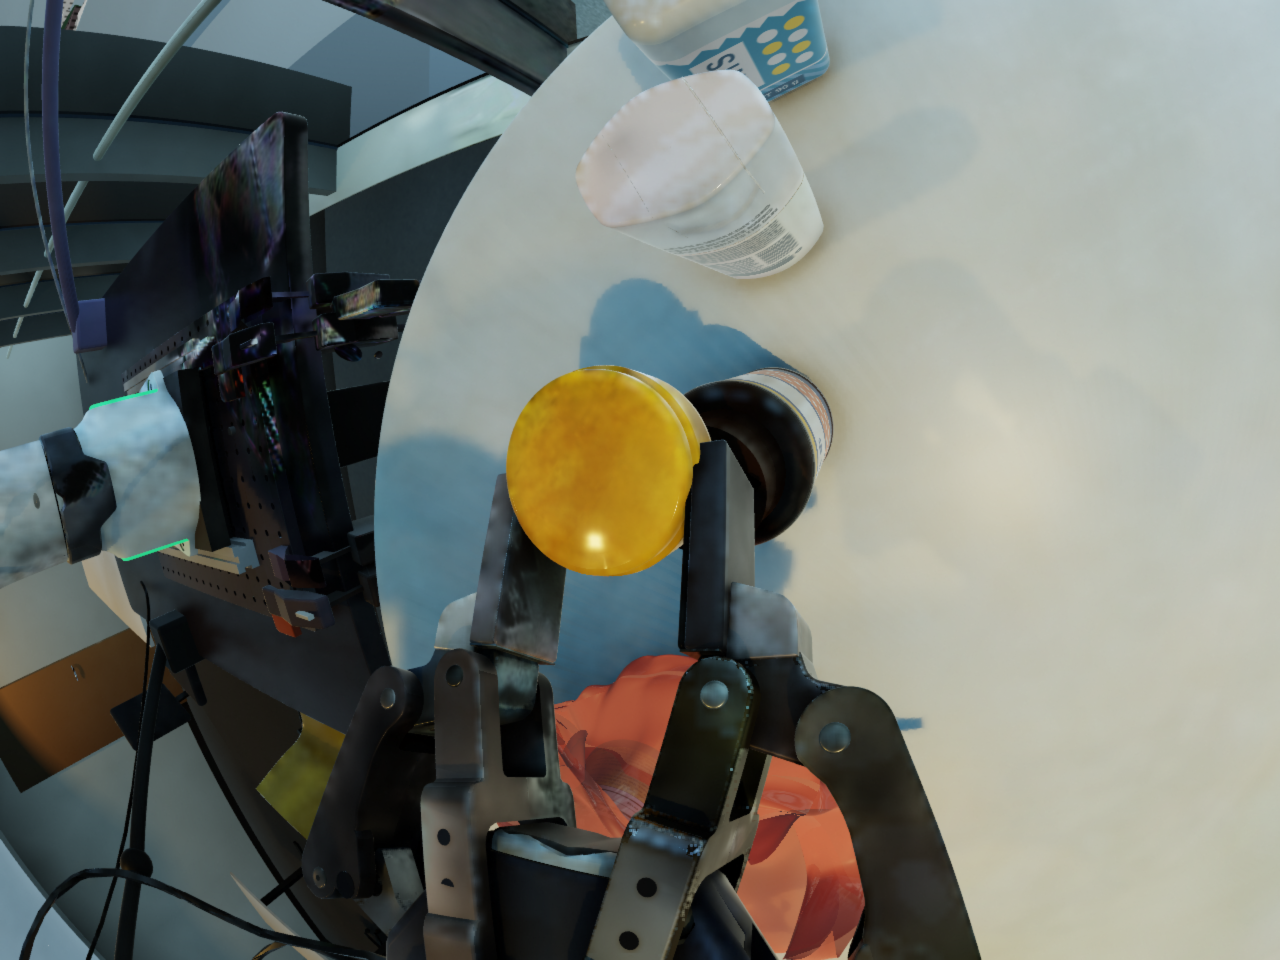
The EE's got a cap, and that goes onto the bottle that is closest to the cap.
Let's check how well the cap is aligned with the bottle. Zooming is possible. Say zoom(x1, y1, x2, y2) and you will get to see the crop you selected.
zoom(470, 280, 840, 650)
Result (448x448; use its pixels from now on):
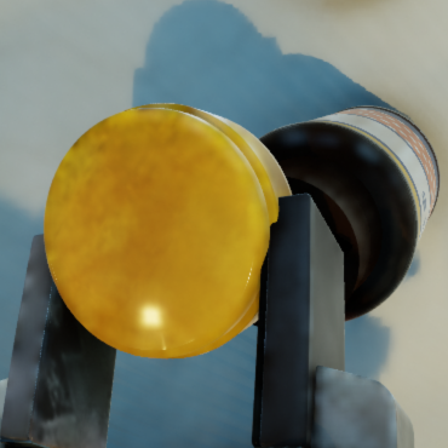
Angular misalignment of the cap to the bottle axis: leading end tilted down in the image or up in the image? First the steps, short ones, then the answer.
Leading end at [185, 228]
10 mm back along its center line: [157, 232]
If it were straight, that would be at [158, 241]
The difference has a component of 9.0 px up in the image
At about 6.15 px/mm, that's 9.0 / 6.15 = 1.5 mm
Its rear end leans asin(1.5 / 10) = 9° that way, so its leading end points down in the image
So: down
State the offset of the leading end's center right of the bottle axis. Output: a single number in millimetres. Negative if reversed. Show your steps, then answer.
Leading end at [185, 228], bottle at [279, 256]
Gap along the axis ≈ 18.7 mm
Pushed straight on, it lands at [225, 207]
Its miss has a component of 54.9 px left
Scale that way ≈ 4.9 px/mm
Offset = 54.9 / 4.9 = 11.2 mm
So: -11.2
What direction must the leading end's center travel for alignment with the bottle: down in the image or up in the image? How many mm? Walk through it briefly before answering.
Leading end at [185, 228], bottle at [279, 256]
Gap along the axis ≈ 18.7 mm
Pushed straight on, it lands at [225, 207]
Its miss has a component of 43.6 px up in the image
Scale that way ≈ 5.01 px/mm
Offset = 43.6 / 5.01 = 8.7 mm
So: 8.7 mm down
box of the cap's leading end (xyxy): [88, 111, 297, 342]
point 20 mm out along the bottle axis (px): [243, 286]
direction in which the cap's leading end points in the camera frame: [0.42, -0.08, 0.90]
